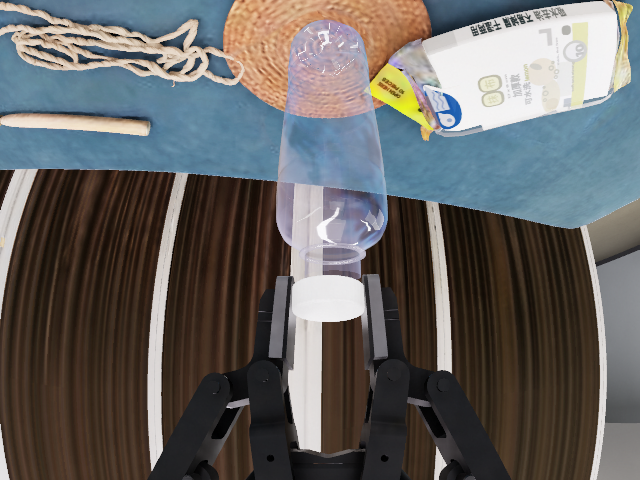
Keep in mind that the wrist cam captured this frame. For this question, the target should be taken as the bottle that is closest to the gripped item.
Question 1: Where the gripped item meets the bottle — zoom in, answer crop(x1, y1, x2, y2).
crop(250, 220, 400, 370)
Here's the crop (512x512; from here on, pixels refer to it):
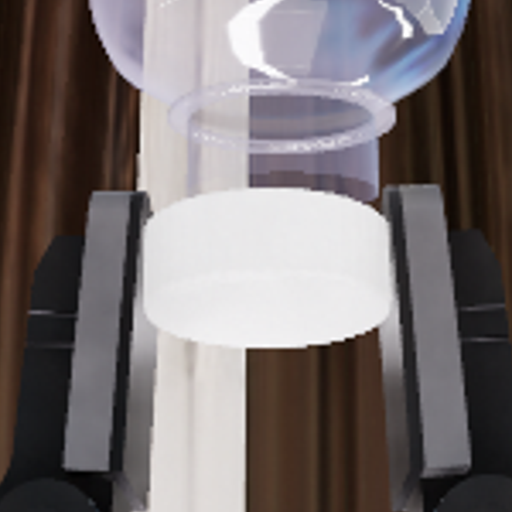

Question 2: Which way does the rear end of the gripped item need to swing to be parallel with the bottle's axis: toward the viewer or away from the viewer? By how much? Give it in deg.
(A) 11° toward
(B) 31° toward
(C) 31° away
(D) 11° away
D

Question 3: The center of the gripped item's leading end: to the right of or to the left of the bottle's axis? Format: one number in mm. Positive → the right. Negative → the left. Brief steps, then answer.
Leading end at (266, 236), bottle at (281, 124)
Gap along the axis ≈ 15.7 mm
Pushed straight on, it lands at (266, 119)
Its miss has a component of 15.6 px to the left
Scale that way ≈ 7.5 px/mm
Offset = 15.6 / 7.5 = 2.1 mm
Final answer: -2.1

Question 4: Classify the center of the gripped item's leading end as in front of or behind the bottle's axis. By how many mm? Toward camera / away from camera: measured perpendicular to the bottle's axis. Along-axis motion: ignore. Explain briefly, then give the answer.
Leading end at (266, 236), bottle at (281, 124)
Gap along the axis ≈ 15.7 mm
Pushed straight on, it lands at (266, 119)
Its miss has a component of 5.2 px toward the viewer
Scale that way ≈ 2.19 px/mm
Offset = 5.2 / 2.19 = 2.4 mm
Final answer: in front, 2.4 mm
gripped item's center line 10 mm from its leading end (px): (267, 310)
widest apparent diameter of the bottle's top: 230 px
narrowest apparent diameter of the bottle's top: 67 px
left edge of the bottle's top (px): (166, 124)
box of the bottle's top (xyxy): [166, 87, 396, 154]
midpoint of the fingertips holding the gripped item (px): (267, 265)
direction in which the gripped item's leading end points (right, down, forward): [0.00, -0.86, 0.51]
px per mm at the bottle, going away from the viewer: 2.2
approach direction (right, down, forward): [0.00, -0.94, 0.34]
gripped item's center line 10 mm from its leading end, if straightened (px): (266, 313)
